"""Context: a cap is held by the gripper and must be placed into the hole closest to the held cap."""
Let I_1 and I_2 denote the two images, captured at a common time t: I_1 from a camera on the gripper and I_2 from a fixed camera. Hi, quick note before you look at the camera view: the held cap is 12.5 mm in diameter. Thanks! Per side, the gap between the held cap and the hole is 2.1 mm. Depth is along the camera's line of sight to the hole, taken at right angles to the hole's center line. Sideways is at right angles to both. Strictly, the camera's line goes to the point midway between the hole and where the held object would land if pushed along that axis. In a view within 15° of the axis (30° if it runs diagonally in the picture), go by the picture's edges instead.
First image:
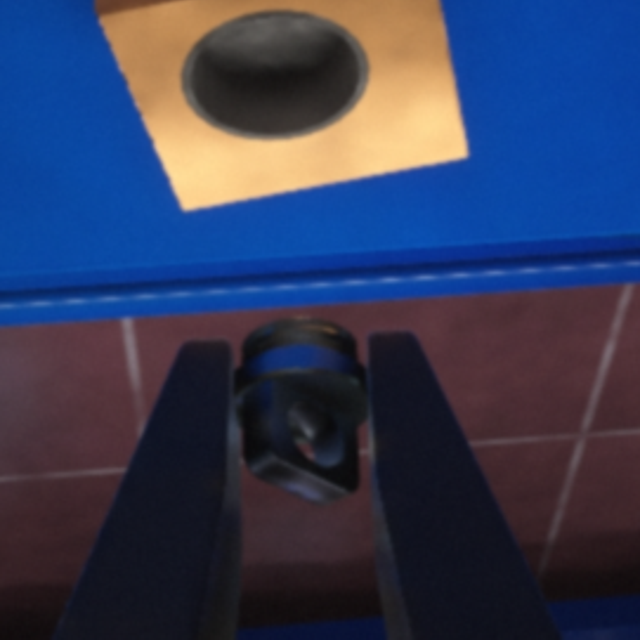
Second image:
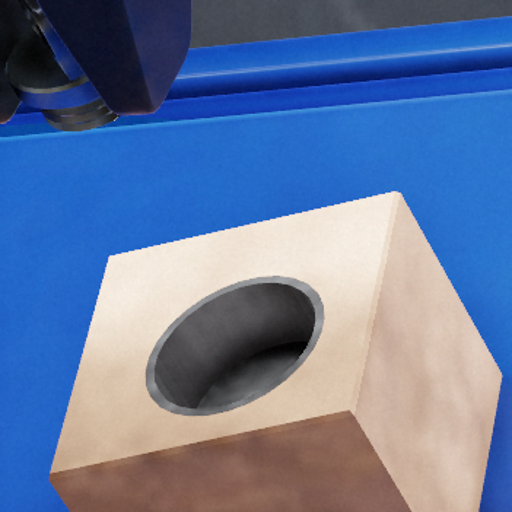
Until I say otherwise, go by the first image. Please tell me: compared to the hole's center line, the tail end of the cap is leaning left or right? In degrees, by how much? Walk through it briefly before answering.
Leading end at [299, 347]
10 mm back along its center line: [301, 447]
If it were straight, that would be at [308, 446]
The difference has a component of 7.0 px left
At about 11.97 px/mm, that's 7.0 / 11.97 = 0.6 mm
Its tail end leans asin(0.6 / 10) = 3° that way, so its leading end points right
So: left, 3 degrees
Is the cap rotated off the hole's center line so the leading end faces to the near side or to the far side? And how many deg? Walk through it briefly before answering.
Leading end at [299, 347]
10 mm back along its center line: [301, 447]
If it were straight, that would be at [308, 446]
The difference has a component of 0.4 px to the far side
At about 5.93 px/mm, that's 0.4 / 5.93 = 0.1 mm
Its tail end leans asin(0.1 / 10) = 1° that way, so its leading end points to the near side
So: near side, 1 degree
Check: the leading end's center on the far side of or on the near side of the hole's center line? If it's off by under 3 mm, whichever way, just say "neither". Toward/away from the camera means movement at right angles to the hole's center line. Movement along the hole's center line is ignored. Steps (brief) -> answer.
The first image: leading end at [299, 347], hole at [275, 78]
The second image: leading end at [96, 96], hole at [234, 345]
Let g be the gap along the axis, d the offset away from the first image's camera, and s the offset to the right in the first image
s ≈ -0.1 mm
In the first image it looks 23.6 mm out along the axis: 0.73 g + 0.69 d = 23.6
In the second image it looks 1.2 mm across the axis (right is positive): 0.63 d - 0.78 s = 1.2
Solving: g = 30.6 mm, d = 1.8 mm
So: neither
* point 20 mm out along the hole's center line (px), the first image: [290, 238]
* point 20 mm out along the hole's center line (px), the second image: [141, 194]
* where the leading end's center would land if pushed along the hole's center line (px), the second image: [241, 330]
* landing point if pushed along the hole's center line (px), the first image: [276, 91]
